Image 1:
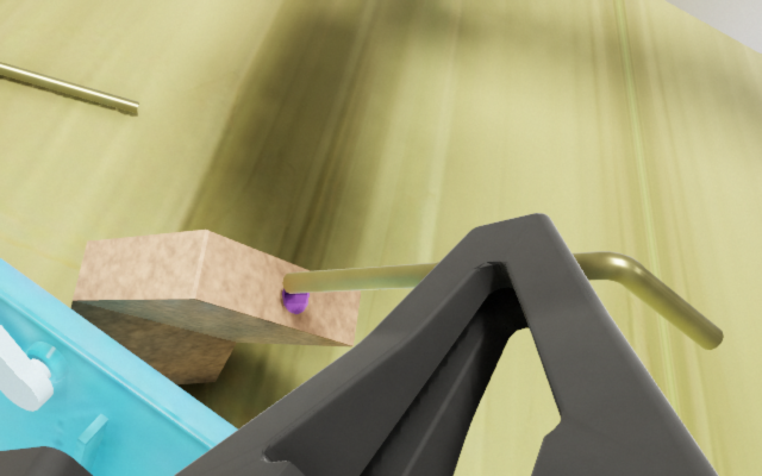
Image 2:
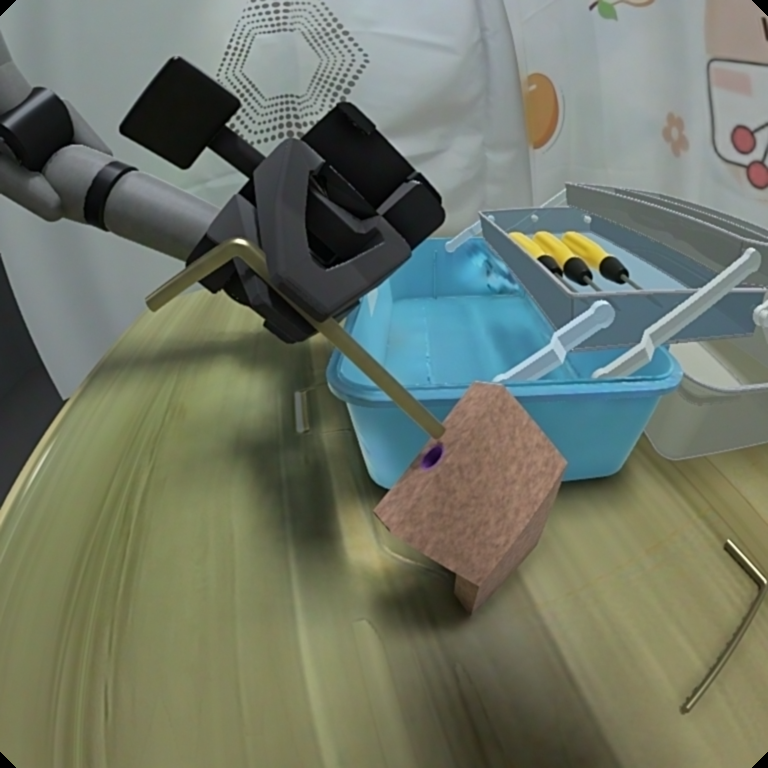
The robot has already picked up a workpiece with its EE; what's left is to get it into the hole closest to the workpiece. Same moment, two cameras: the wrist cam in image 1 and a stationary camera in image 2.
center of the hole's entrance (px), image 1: (296, 295)
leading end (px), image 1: (289, 283)
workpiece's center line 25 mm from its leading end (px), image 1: (383, 278)
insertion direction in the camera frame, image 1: [-0.80, 0.06, 0.59]
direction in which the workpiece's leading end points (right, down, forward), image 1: [-0.80, 0.07, 0.59]
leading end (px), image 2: (439, 433)
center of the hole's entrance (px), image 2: (432, 457)
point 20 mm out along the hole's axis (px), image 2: (382, 413)
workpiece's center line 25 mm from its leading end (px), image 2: (375, 373)
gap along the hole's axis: 4 mm
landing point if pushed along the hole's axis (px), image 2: (447, 440)
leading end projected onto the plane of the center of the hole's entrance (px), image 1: (277, 283)

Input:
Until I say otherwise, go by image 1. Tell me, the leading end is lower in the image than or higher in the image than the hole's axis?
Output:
higher

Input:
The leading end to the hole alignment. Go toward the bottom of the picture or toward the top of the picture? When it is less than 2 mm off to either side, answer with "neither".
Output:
down

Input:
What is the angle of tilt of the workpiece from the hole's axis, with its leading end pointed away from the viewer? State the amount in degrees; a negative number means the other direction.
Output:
0.1

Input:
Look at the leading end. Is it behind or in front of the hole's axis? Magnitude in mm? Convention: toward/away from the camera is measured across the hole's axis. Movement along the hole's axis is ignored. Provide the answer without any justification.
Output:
6 mm in front

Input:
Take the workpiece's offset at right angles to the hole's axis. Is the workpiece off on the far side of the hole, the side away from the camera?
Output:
No

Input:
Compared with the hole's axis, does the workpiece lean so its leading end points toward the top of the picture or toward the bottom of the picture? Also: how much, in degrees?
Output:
0.9 degrees down
